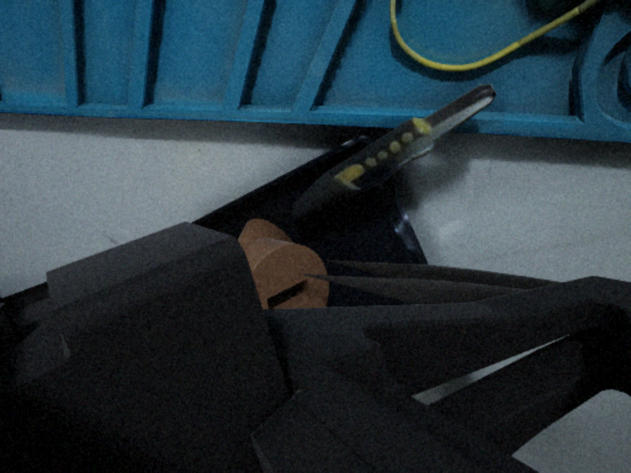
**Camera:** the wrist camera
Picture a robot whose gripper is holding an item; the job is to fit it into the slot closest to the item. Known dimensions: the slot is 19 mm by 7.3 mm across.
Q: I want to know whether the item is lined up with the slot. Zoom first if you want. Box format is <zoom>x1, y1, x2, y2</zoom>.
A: <zoom>230, 150, 440, 360</zoom>
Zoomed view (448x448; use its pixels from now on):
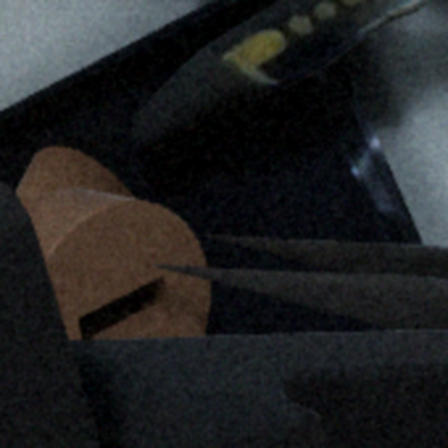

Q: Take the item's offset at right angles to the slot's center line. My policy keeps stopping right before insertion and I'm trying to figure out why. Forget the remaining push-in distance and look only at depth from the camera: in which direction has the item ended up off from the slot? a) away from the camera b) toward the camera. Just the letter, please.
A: a

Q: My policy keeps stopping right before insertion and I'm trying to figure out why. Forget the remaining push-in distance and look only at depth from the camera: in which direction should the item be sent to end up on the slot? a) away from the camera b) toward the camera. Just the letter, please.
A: b

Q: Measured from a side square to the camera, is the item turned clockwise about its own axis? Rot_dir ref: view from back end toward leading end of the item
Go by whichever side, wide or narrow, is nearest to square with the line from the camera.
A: no

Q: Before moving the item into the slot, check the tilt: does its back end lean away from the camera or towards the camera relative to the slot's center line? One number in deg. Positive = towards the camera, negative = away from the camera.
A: -6

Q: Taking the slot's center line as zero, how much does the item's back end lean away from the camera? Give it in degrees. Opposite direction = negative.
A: 6

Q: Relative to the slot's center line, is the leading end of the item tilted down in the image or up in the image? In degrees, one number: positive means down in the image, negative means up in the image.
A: 5

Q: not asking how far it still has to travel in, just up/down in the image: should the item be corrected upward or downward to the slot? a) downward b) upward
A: a

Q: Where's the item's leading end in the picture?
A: (181, 249)

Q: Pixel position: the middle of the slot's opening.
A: (126, 314)
